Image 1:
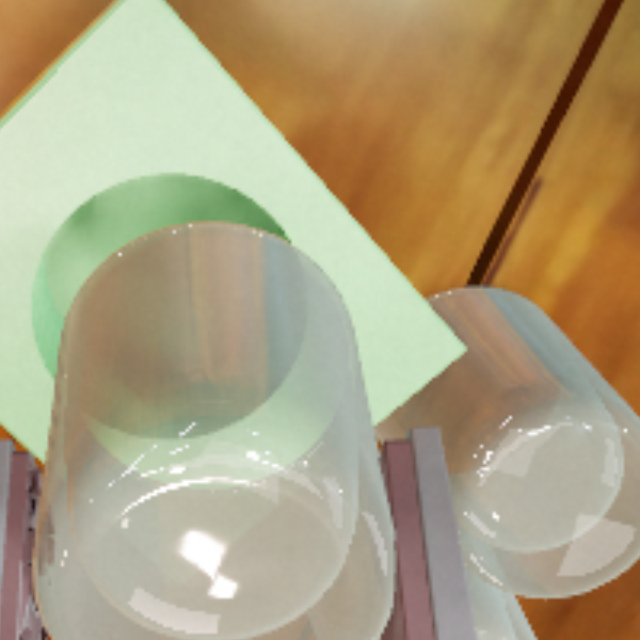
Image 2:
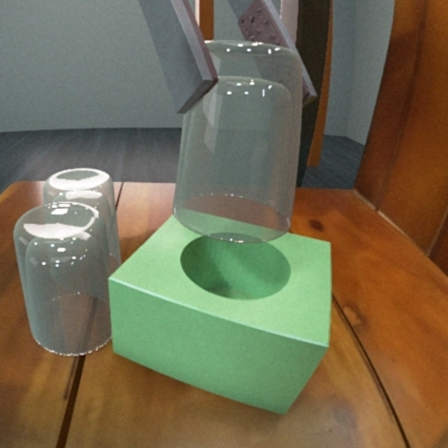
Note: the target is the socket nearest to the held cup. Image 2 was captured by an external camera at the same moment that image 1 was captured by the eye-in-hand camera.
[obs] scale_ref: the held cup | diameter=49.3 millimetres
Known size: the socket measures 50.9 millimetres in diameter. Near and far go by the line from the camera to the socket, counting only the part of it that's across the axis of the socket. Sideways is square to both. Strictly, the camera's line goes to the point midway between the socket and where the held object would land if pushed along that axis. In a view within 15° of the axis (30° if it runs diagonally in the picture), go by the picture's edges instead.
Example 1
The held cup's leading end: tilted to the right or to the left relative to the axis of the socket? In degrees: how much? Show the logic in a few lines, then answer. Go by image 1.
Leading end at (208, 365)
50 mm back along its center line: (212, 523)
If it were straight, that would be at (234, 502)
The difference has a component of 24.5 px to the left
At about 8.05 px/mm, that's 24.5 / 8.05 = 3.0 mm
Its back end leans asin(3.0 / 50) = 3° that way, so its leading end points to the right
Final answer: 3° right

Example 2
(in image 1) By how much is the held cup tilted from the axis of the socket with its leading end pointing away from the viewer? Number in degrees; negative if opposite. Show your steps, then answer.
If it were straight, the held cup would be seen about 20° from end-on
It's seen about 23° from end-on
Its back end leans 23 - 20 = 3° away from the viewer, so its leading end points toward the viewer
Final answer: -3

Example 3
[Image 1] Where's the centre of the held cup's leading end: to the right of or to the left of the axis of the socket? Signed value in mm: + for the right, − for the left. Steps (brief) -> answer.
Leading end at (208, 365), socket at (170, 313)
Gap along the axis ≈ 23.2 mm
Pushed straight in, it lands at (199, 322)
Its miss has a component of 27.5 px to the right
Scale that way ≈ 5.42 px/mm
Offset = 27.5 / 5.42 = 5.1 mm
Final answer: 5.1

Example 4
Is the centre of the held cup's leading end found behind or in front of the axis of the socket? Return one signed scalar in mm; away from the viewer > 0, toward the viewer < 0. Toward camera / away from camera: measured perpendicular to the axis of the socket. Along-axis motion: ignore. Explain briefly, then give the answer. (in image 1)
Image 1: leading end at (208, 365), socket at (170, 313)
Image 2: leading end at (231, 215), socket at (236, 261)
Let g be the gap along the axis, d the offset away from image 1's camera, and s the offset to the right in image 1
s ≈ 5.1 mm
In image 1 it looks 9.3 mm out along the axis: 0.3 g + 0.95 d - 0.04 s = 9.3
In image 2 it looks 18.0 mm out along the axis: 0.82 g + 0.38 d - 0.42 s = 18.0
Solving: g = 23.3 mm, d = 2.6 mm
Final answer: 2.6
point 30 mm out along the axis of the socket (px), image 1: (176, 368)
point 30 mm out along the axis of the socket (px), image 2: (247, 200)
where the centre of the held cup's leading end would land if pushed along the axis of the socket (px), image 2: (224, 261)
